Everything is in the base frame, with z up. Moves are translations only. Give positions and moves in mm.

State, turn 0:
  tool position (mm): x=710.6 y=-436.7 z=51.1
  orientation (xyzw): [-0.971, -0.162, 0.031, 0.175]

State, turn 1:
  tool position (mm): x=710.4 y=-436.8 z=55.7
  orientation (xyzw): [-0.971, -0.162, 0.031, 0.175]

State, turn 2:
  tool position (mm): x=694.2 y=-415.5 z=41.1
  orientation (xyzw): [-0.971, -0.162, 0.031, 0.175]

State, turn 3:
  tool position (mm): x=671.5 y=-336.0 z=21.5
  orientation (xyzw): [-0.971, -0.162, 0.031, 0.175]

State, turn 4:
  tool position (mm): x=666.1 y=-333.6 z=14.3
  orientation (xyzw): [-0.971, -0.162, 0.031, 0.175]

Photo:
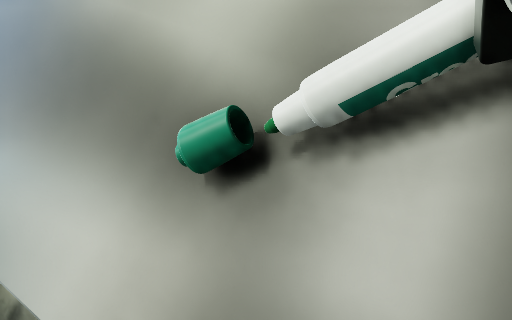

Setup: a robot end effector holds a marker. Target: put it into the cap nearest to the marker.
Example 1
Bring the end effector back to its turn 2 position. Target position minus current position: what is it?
x=28.1 y=-81.9 z=26.8
